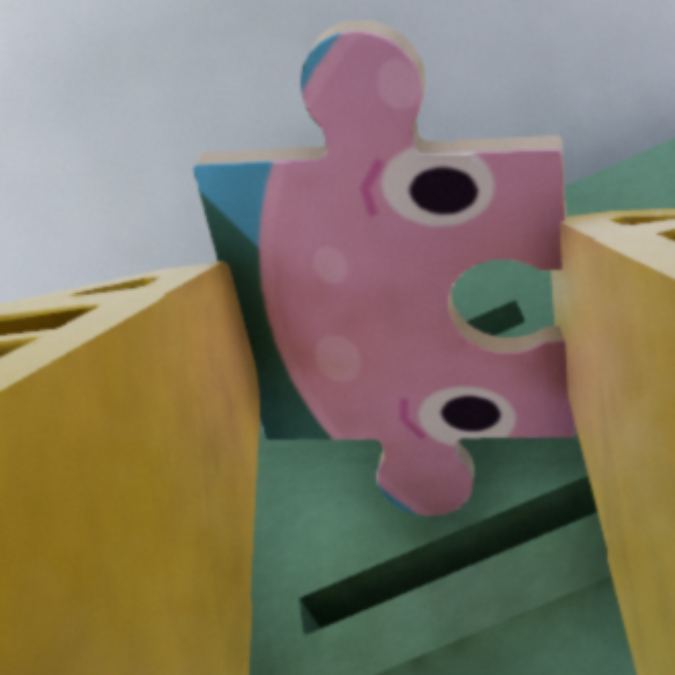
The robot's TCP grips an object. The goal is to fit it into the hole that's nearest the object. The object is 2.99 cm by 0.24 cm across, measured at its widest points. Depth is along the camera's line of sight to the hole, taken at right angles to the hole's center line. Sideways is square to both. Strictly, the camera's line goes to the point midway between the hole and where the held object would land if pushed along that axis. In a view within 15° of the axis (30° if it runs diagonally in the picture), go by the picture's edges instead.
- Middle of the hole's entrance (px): (450, 553)
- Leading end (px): (431, 509)
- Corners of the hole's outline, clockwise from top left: (298, 598), (594, 472), (609, 506), (303, 636)
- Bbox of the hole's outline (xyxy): [298, 472, 609, 636]
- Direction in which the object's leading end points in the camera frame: [0.10, 0.79, 0.60]
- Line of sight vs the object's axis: 45 degrees
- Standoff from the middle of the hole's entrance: 2 mm
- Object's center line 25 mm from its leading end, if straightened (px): (328, 327)
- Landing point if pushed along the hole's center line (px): (439, 524)

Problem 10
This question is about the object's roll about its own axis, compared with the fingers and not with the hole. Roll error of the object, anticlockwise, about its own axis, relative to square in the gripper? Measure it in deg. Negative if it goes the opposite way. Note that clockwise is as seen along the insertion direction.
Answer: -10

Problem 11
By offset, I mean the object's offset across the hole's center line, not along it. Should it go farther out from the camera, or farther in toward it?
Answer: Farther in toward the camera, 4 mm.

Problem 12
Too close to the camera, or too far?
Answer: Too far.

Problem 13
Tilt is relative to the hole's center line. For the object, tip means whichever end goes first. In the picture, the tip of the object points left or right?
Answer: left

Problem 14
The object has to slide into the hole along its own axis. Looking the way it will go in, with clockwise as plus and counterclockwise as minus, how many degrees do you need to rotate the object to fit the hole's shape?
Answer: -17°
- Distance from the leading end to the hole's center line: 4 mm
